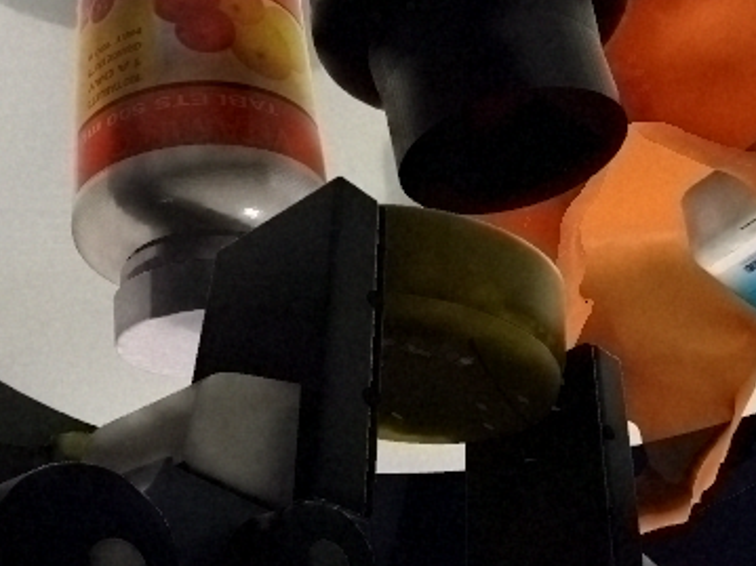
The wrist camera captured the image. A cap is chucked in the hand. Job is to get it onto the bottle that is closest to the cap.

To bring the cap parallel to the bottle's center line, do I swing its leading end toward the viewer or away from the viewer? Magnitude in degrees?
6 degrees toward

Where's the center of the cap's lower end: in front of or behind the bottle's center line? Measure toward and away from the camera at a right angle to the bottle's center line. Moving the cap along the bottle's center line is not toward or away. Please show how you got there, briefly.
Leading end at [407, 286], bottle at [515, 156]
Gap along the axis ≈ 16.9 mm
Pushed straight on, it lands at [385, 174]
Its miss has a component of 12.6 px toward the viewer
Scale that way ≈ 3.56 px/mm
Offset = 12.6 / 3.56 = 3.5 mm
Answer: in front

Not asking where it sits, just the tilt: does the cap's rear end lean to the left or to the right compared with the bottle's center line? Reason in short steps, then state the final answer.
Leading end at [407, 286]
10 mm back along its center line: [396, 356]
If it were straight, that would be at [421, 358]
The difference has a component of 23.5 px to the left
At about 8.19 px/mm, that's 23.5 / 8.19 = 2.9 mm
Its rear end leans asin(2.9 / 10) = 17° that way, so its leading end points to the right
Answer: left

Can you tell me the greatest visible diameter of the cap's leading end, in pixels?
316

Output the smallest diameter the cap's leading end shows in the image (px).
141

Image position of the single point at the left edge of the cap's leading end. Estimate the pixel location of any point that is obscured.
[258, 278]
